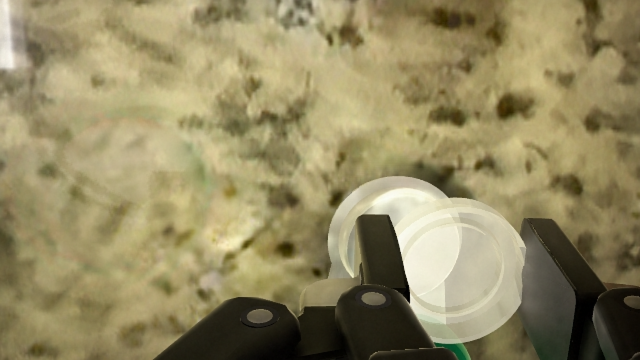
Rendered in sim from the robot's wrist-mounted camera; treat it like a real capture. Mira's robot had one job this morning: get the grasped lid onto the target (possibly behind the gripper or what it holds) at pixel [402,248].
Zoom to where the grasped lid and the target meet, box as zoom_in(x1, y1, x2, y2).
zoom_in(280, 50, 590, 360)
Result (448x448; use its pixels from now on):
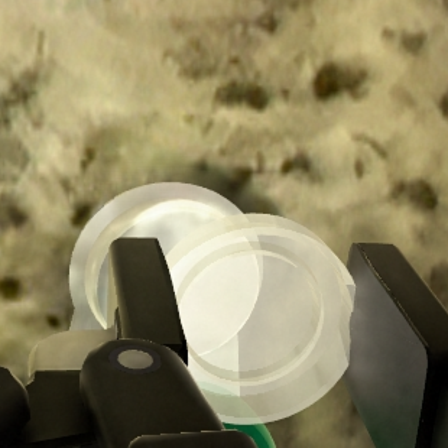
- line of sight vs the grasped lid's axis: 28°
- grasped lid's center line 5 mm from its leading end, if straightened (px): (254, 317)
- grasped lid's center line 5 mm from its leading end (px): (251, 322)
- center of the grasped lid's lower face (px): (245, 308)
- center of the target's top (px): (177, 286)
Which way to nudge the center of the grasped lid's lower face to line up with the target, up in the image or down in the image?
up
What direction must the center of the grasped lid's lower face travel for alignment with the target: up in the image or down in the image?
up
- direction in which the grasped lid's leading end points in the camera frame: [-0.03, -0.33, 0.94]
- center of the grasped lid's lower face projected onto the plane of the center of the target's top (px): (234, 297)
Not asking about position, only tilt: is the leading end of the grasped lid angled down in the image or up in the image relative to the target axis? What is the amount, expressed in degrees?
9° up
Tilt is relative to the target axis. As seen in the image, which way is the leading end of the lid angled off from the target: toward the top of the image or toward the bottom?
top
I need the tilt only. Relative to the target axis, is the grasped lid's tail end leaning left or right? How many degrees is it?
5° left
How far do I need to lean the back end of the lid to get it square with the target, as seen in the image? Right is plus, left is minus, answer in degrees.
5°
